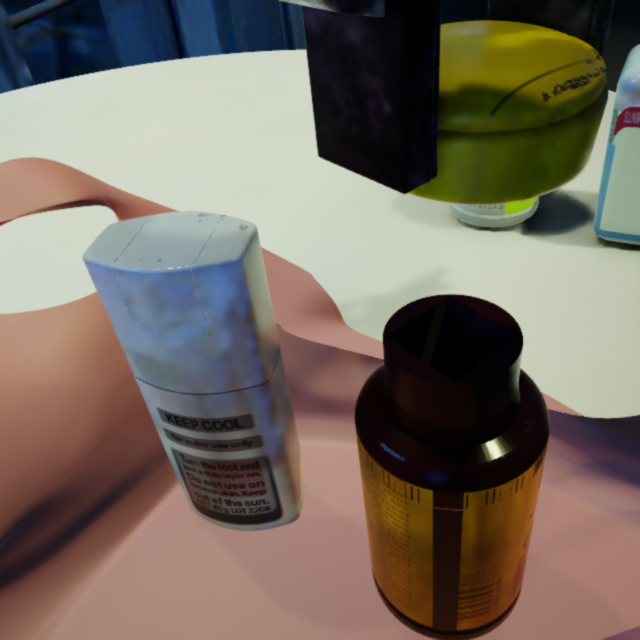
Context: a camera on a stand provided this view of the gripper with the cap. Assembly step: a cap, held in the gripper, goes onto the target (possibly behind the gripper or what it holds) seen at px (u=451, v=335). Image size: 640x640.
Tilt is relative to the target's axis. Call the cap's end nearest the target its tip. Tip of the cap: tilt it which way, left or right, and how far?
2° to the right

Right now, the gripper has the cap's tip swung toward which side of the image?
Left

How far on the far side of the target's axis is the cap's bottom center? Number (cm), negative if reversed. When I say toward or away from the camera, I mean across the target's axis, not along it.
-0.18

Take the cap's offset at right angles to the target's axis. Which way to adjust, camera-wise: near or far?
Far.

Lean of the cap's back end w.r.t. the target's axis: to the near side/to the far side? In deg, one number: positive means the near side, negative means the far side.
3

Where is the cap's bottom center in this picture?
[472, 143]

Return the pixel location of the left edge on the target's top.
[382, 333]

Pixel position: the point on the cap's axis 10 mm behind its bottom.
[477, 88]

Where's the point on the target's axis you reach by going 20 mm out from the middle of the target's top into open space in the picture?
[453, 264]

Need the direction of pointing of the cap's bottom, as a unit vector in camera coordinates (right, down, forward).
[0.08, 0.73, 0.68]

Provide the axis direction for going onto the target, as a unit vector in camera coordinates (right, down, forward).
[0.11, 0.77, 0.63]

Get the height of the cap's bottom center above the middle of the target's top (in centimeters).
4.76

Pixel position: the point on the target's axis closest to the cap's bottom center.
[456, 139]

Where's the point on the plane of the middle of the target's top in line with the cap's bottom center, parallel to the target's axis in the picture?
[463, 341]
